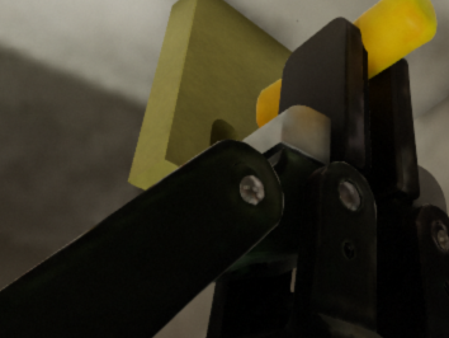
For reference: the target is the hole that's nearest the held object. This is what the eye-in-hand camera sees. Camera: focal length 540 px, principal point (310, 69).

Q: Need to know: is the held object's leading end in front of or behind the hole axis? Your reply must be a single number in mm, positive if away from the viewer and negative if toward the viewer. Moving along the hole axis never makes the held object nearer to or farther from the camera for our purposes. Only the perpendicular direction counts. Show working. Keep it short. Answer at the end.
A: Leading end at (265, 119), hole at (225, 145)
Gap along the axis ≈ 23.9 mm
Pushed straight in, it lands at (205, 155)
Its miss has a component of 22.4 px toward the viewer
Scale that way ≈ 2.36 px/mm
Offset = 22.4 / 2.36 = 9.5 mm
Final answer: -9.5
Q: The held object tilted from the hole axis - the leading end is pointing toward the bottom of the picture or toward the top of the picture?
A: down
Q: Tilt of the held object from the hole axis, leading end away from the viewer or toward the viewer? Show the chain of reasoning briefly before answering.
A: Leading end at (265, 119)
50 mm back along its center line: (414, 12)
If it were straight, that would be at (428, 20)
The difference has a component of 5.8 px toward the viewer
At about 1.35 px/mm, that's 5.8 / 1.35 = 4.3 mm
Its tail end leans asin(4.3 / 50) = 5° that way, so its leading end points away from the viewer
Final answer: away
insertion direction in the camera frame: [-0.74, 0.47, 0.48]
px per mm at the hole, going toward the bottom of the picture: 3.4
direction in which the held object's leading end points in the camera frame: [-0.67, 0.50, 0.55]
